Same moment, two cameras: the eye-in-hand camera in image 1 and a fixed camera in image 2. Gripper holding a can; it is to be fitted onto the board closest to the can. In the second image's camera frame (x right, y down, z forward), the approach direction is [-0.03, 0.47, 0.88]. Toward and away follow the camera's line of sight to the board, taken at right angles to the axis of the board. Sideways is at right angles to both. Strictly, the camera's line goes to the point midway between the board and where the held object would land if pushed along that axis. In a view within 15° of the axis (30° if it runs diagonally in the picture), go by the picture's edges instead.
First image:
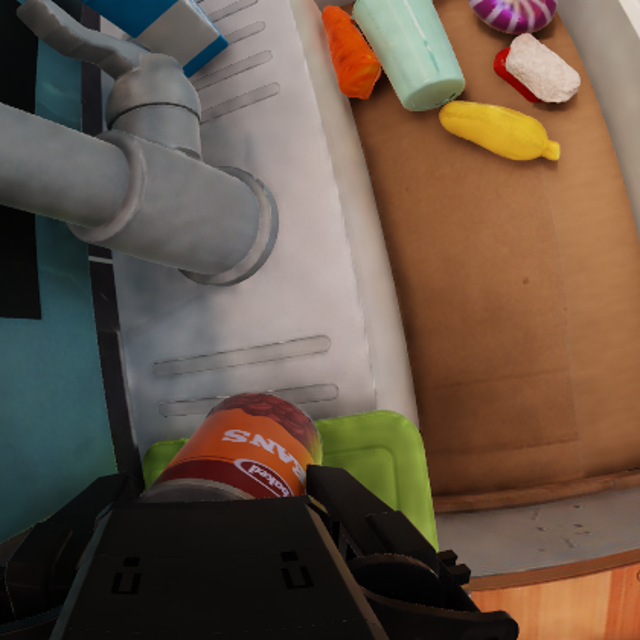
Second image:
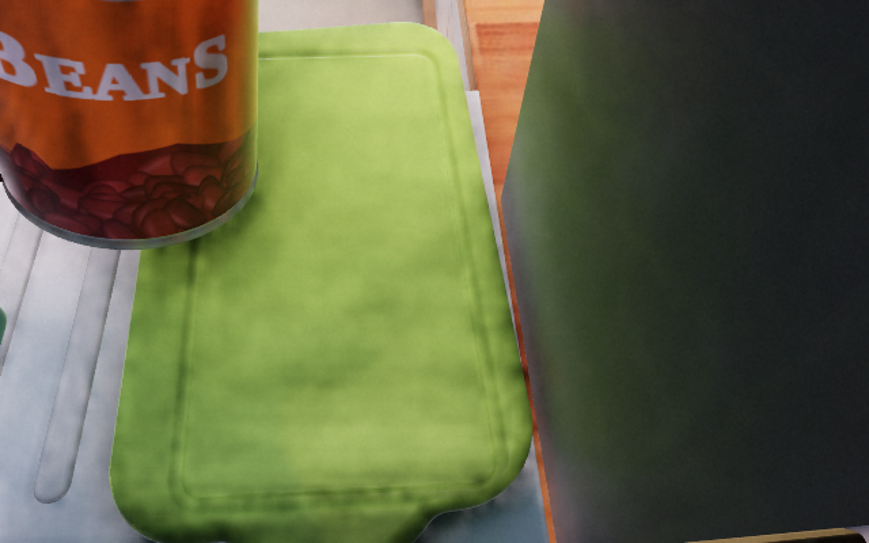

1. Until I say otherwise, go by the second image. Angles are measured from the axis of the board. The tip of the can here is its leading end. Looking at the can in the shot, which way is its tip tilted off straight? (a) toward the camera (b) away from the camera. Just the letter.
a
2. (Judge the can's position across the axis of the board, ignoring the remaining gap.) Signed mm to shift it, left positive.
-26.6 mm
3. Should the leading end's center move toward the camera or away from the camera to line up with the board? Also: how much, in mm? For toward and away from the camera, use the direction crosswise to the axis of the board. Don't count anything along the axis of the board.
toward, 23.3 mm
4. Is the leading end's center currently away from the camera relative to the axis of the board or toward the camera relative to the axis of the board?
away
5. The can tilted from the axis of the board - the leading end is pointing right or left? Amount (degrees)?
left, 16.7°
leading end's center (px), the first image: (260, 449)
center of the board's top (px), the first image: (262, 525)
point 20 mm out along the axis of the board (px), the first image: (239, 545)
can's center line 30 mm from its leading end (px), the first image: (239, 493)
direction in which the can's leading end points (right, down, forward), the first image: [0.23, -0.13, 0.96]
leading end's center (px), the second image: (140, 165)
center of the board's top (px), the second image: (321, 227)
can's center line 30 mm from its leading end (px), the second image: (113, 20)
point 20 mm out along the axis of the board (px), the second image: (304, 166)
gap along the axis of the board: 10.5 mm
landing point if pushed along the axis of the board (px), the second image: (161, 197)
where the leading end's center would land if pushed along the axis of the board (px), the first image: (272, 442)
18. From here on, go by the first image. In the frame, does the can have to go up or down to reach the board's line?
It has to go down in the frame.
